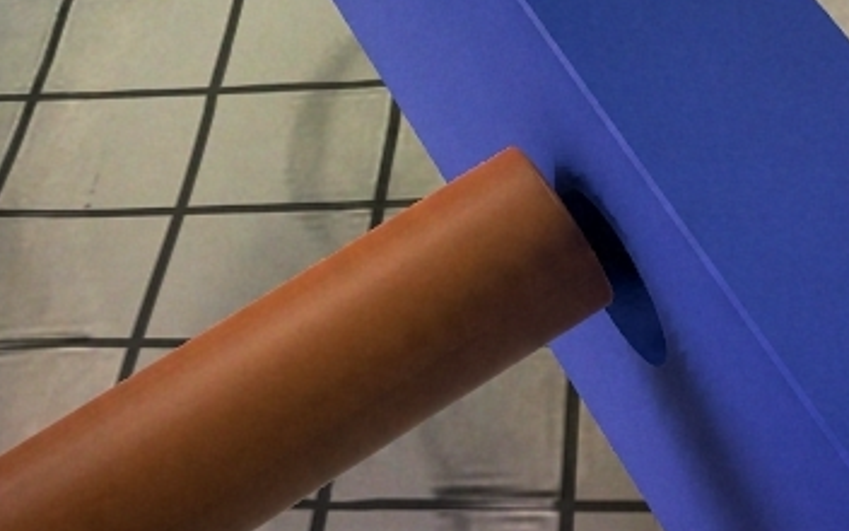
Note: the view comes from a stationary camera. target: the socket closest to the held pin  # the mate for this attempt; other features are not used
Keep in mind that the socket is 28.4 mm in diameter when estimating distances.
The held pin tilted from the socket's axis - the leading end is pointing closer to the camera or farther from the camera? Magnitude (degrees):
closer, 7°
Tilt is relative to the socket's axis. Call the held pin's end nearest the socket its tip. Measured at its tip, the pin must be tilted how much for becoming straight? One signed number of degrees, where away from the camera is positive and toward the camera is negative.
+7°
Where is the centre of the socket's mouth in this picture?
[612, 277]
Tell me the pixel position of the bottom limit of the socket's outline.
[660, 367]
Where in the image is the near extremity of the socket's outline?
[636, 267]
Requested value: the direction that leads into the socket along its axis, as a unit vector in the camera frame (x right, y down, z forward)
[0.86, -0.44, 0.27]
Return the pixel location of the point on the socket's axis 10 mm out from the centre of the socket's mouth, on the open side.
[551, 310]
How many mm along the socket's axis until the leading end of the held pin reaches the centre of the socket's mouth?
3 mm
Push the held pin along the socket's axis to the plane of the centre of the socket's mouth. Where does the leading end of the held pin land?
[584, 211]
